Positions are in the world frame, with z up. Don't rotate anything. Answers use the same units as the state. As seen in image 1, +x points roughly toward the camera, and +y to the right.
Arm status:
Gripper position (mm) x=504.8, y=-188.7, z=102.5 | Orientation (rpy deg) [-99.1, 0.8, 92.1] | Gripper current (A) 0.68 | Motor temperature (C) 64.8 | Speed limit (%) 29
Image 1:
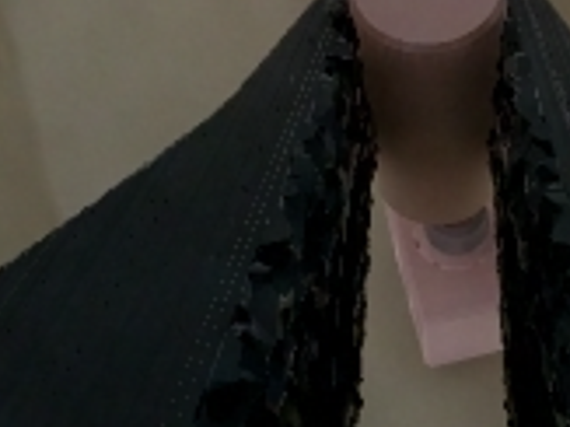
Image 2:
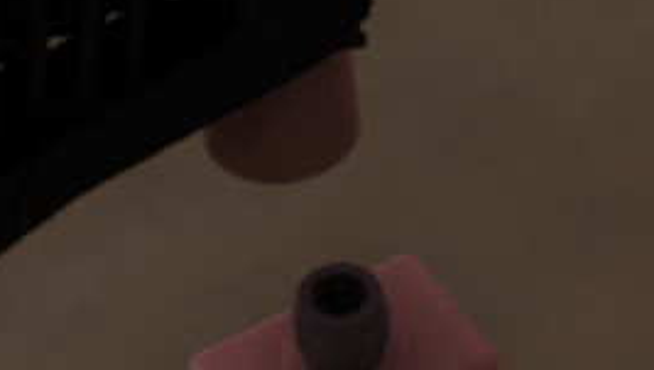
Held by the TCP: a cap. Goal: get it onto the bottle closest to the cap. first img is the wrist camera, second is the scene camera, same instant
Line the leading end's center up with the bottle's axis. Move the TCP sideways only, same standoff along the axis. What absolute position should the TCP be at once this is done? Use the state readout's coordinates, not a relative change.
x=500.4, y=-186.4, z=102.5
